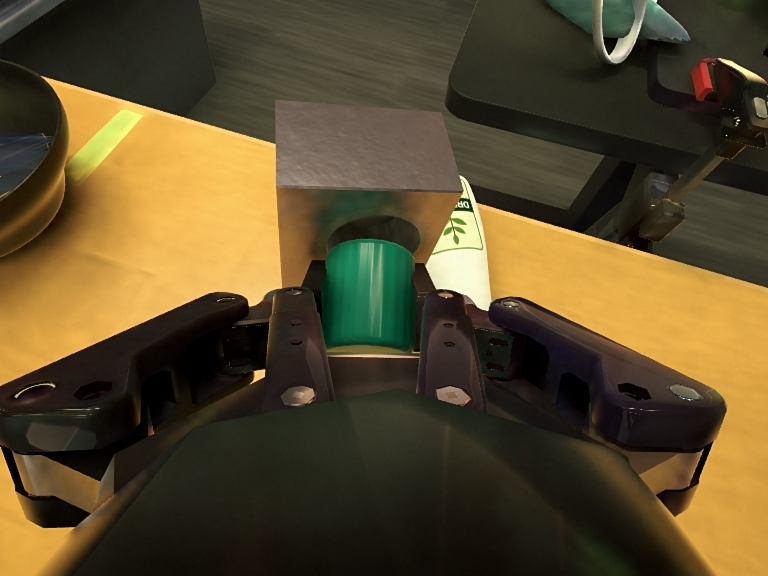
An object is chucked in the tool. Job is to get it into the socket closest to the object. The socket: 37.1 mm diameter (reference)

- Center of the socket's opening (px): [373, 245]
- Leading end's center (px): [370, 258]
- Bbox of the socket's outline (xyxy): [325, 215, 420, 270]
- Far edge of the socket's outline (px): [376, 269]
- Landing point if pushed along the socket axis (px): [369, 247]

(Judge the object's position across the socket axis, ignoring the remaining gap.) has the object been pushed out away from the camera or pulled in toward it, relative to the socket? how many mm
pushed out away from the camera, 1.1 mm

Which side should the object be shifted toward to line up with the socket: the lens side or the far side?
the lens side

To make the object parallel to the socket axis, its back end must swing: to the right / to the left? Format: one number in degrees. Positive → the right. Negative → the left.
9

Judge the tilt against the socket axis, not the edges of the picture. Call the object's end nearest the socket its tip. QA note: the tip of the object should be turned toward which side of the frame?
Left

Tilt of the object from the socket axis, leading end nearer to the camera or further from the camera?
Nearer
